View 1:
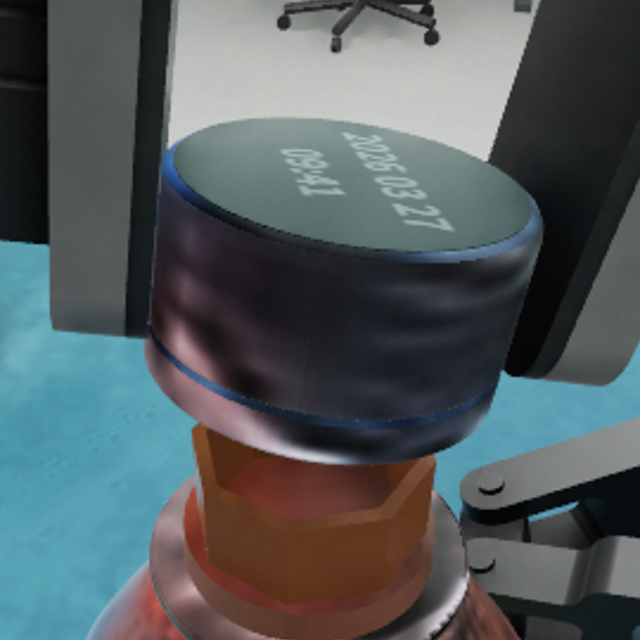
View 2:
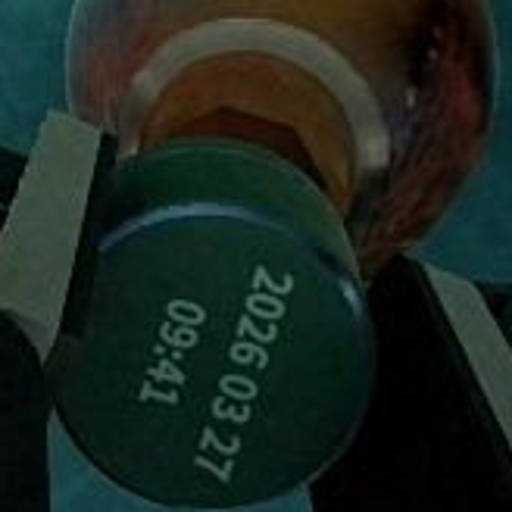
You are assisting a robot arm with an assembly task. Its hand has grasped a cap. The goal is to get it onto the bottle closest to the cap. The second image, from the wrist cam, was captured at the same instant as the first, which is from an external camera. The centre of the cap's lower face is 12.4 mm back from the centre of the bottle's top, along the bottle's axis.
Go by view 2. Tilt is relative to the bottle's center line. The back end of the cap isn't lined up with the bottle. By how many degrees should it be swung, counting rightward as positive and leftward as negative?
-7.7°
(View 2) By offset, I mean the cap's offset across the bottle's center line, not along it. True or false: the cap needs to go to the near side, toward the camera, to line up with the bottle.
True
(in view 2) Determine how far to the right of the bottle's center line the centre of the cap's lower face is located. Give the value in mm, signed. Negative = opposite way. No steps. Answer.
-0.6
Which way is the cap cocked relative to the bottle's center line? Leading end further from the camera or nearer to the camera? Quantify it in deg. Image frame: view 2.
2.2 degrees further
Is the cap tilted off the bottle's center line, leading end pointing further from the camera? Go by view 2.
Yes
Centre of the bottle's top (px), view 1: [309, 443]
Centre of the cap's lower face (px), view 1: [317, 358]
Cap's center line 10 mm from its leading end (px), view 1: [338, 245]
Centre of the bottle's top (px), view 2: [234, 197]
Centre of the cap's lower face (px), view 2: [205, 278]
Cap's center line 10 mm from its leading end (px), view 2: [206, 330]
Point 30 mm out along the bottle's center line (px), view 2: [196, 337]
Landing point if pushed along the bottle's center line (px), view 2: [220, 226]
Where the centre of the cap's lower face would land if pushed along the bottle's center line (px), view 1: [312, 469]
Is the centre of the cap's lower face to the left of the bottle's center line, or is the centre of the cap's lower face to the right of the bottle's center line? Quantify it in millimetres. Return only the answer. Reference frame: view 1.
0.4 mm right
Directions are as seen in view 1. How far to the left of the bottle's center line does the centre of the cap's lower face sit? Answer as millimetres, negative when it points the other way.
-0.4
